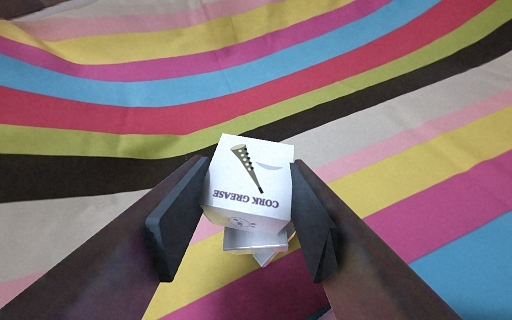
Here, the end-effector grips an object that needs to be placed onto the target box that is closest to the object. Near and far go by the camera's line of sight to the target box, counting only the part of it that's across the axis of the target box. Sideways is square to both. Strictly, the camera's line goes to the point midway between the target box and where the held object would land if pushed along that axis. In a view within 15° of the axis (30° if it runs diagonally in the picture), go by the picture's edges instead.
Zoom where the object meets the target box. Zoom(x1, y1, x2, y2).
zoom(150, 120, 330, 300)
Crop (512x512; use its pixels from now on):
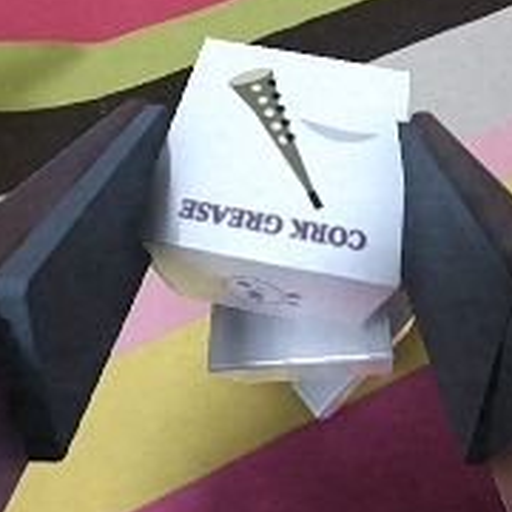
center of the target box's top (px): (294, 257)
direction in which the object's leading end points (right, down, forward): [-0.06, 0.57, 0.82]
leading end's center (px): (282, 226)
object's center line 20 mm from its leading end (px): (284, 190)
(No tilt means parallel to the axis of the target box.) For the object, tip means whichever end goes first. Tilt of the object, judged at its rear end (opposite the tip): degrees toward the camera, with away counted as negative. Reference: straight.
5°
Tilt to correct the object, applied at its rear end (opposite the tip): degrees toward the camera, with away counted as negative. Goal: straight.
-5°
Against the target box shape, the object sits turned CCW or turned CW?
CW
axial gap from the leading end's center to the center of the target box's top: 4.3 mm
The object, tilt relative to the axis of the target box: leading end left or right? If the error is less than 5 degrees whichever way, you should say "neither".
left
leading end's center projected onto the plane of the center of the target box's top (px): (284, 232)
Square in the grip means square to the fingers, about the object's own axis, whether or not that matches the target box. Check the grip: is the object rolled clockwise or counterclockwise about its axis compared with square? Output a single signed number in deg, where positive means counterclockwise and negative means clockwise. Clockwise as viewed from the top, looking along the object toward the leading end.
-9
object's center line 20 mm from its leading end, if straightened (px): (265, 190)
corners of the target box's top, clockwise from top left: (218, 180), (366, 165), (395, 360), (204, 373)
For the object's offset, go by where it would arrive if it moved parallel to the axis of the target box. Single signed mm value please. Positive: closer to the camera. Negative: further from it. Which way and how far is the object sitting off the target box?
-6.7
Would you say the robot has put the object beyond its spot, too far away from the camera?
Yes
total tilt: 11 degrees
